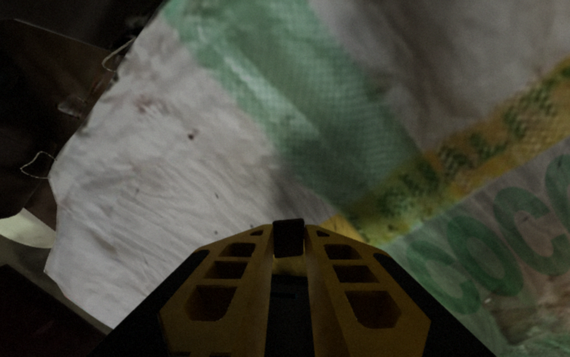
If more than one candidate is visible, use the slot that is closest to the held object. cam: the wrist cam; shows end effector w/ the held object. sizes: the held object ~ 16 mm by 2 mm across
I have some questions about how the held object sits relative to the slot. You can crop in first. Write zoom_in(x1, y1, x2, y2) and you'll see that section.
zoom_in(200, 210, 340, 350)
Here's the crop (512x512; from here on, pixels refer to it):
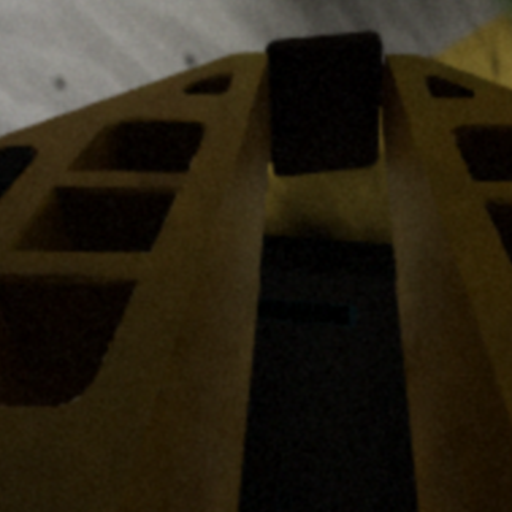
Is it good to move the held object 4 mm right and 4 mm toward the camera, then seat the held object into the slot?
No. That move goes the wrong way. Tilt the held object's tail end 5° toward the camera, pivoting on its leading end. Twist it 12° clockwise, as seen from its tail end. Move the held object 4 mm left and 4 mm toward the camera. Then push it straight in.
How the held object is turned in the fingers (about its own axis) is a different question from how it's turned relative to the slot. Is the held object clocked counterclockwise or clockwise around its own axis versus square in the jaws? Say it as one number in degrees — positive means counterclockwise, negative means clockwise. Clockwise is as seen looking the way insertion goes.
9
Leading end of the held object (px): [325, 167]
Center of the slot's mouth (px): [298, 311]
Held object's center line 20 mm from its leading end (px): [324, 62]
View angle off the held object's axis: 42°
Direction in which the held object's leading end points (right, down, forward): [0.01, 0.91, 0.42]
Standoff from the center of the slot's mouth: 32 mm
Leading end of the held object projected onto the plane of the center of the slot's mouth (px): [324, 284]
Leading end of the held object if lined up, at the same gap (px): [295, 194]
